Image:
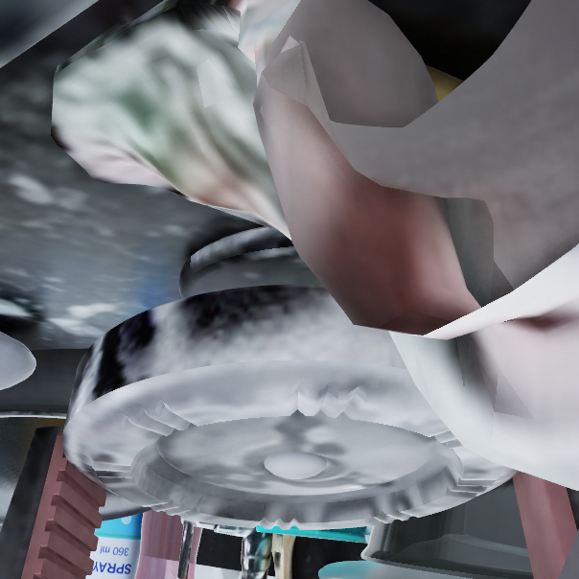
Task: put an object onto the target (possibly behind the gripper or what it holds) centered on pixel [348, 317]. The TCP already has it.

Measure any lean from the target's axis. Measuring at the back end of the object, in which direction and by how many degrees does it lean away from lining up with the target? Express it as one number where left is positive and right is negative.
-4.7°

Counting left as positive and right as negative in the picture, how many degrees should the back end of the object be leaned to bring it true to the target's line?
4.7°

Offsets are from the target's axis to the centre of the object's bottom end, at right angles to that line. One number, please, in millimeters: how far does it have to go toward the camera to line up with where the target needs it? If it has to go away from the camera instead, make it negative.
-8 mm

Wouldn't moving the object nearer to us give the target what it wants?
No

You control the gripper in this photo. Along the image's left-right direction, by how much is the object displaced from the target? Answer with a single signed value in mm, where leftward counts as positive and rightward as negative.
+9 mm

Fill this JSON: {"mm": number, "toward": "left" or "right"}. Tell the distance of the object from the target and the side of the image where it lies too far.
{"mm": 9, "toward": "left"}

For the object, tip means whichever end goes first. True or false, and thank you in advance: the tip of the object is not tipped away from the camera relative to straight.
False

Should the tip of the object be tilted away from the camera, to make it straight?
No

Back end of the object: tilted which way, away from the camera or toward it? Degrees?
Toward the camera, 14.0°
